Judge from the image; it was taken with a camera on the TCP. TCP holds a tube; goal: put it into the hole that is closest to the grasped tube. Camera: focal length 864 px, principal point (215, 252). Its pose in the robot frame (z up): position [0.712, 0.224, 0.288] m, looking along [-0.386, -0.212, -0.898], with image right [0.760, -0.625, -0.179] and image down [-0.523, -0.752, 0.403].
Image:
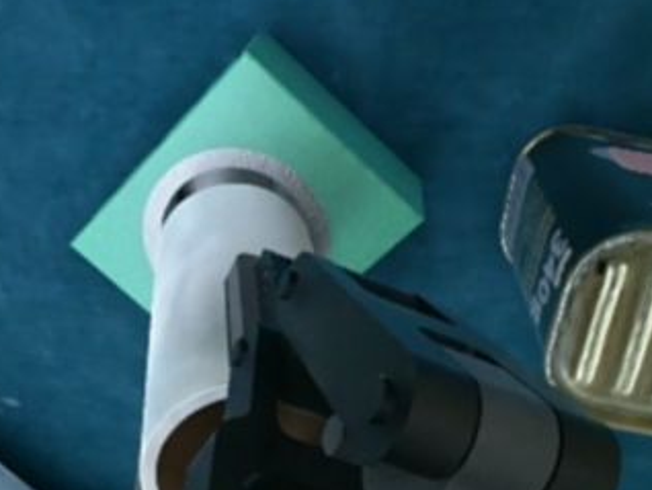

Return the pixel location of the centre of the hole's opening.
(235, 239)
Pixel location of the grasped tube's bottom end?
(234, 255)
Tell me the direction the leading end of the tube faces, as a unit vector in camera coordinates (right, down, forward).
[-0.02, -0.45, 0.89]
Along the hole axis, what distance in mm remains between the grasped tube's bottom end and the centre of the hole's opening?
17 mm
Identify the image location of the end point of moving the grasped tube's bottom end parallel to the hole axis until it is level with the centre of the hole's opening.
(242, 233)
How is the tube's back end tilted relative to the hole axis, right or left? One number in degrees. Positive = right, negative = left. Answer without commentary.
+12
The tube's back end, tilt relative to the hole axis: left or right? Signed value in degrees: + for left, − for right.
-12
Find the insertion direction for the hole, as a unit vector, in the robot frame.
[0.00, 0.00, -1.00]
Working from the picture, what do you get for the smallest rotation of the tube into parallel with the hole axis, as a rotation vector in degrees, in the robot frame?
[-10, -7, 0]
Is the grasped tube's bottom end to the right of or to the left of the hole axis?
Right
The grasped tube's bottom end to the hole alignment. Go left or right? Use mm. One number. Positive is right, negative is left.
-2
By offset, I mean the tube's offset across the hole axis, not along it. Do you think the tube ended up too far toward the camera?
Yes
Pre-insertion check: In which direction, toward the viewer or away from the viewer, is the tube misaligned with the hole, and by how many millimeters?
Toward the viewer, 3 mm
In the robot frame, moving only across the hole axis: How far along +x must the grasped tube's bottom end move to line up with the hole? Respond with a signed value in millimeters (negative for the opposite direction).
-3
